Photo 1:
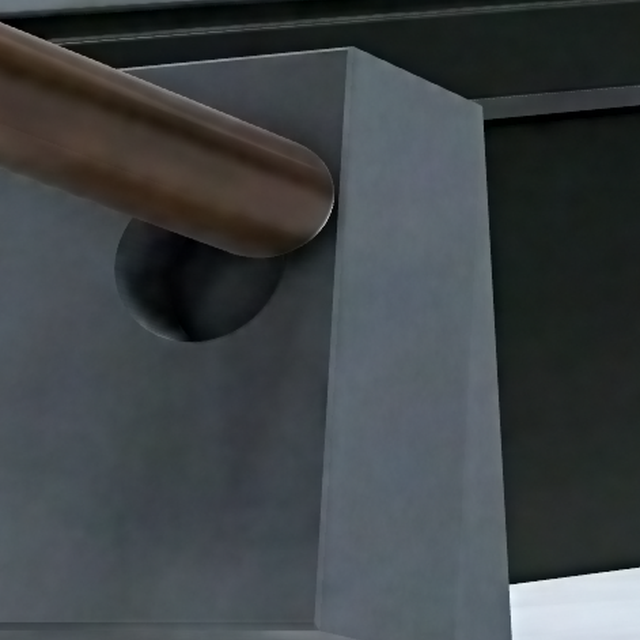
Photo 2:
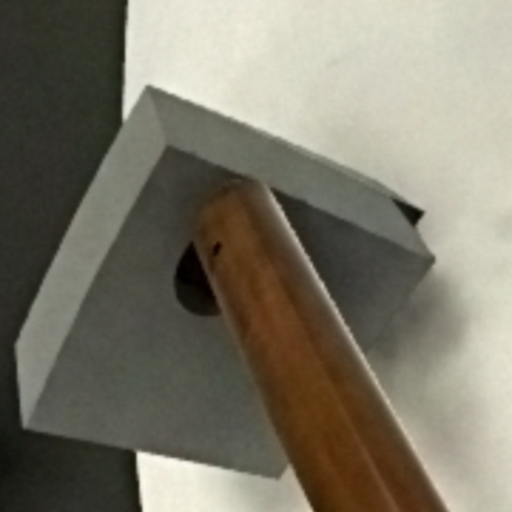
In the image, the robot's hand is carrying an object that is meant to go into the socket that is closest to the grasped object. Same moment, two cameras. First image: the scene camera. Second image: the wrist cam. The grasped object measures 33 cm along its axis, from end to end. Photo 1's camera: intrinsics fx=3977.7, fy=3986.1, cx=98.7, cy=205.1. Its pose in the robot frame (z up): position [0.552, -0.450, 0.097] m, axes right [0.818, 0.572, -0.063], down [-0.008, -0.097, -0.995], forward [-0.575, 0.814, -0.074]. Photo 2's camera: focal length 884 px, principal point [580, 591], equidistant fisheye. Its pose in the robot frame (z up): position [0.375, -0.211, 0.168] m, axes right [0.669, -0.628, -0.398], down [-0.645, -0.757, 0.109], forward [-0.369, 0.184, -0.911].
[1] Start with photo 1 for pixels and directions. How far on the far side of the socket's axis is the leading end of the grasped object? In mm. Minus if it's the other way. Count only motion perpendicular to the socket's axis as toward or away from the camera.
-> -7.7

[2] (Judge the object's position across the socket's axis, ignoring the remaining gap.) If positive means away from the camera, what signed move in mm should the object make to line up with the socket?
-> +7.7 mm

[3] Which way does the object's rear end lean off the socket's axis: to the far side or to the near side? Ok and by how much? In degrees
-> 1 degree to the near side
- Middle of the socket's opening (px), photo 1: [198, 260]
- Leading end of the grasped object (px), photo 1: [275, 202]
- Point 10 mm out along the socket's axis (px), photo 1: [145, 241]
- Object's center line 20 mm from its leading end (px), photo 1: [172, 163]
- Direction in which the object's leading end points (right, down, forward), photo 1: [0.55, 0.20, 0.81]
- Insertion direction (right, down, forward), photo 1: [0.56, 0.21, 0.80]
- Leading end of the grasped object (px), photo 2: [230, 214]
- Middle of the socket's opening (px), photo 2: [225, 267]
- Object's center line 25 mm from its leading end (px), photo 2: [267, 290]
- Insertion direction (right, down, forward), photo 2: [-0.48, -0.75, 0.45]
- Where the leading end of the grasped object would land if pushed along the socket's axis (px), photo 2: [228, 211]
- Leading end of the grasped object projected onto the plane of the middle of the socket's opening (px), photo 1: [282, 205]
